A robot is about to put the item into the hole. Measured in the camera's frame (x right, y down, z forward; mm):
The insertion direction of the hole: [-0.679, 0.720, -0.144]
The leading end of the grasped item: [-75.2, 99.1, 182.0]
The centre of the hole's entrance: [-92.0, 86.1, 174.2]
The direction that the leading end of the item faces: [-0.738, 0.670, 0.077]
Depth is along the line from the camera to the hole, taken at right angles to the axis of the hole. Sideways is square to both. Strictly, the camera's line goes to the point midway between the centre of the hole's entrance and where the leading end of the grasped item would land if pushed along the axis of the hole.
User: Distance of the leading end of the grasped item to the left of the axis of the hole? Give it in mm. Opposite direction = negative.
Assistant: -21
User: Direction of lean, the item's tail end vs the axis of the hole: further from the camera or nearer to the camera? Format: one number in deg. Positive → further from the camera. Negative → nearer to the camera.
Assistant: -13
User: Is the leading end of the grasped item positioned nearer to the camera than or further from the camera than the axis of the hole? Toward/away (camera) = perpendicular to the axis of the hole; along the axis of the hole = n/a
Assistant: Further
